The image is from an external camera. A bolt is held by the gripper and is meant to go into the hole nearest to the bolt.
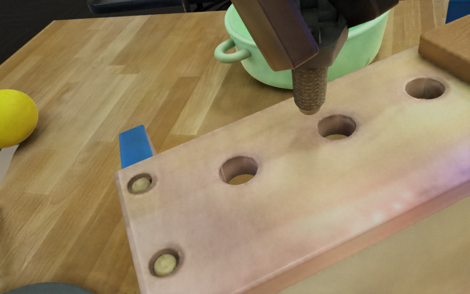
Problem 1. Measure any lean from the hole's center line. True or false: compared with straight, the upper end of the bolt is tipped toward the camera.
True

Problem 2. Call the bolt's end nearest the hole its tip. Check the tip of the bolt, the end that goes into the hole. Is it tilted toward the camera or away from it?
Away from it

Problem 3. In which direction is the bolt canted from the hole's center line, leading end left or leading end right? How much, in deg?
3° left

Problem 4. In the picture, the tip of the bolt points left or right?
left

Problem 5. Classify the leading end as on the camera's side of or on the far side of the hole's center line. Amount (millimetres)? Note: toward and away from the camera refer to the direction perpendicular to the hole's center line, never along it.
4 mm to the far side

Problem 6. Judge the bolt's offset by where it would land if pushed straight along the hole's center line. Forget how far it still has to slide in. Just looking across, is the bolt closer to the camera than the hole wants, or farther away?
farther away
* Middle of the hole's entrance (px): (335, 126)
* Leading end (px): (309, 105)
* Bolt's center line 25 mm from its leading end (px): (309, 71)
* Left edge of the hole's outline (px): (316, 127)
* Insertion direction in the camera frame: [0.19, 0.71, 0.67]
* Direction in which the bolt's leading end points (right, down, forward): [0.17, 0.34, 0.93]
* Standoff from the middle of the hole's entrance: 8 mm
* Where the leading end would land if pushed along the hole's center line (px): (310, 121)
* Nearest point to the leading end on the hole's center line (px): (335, 110)
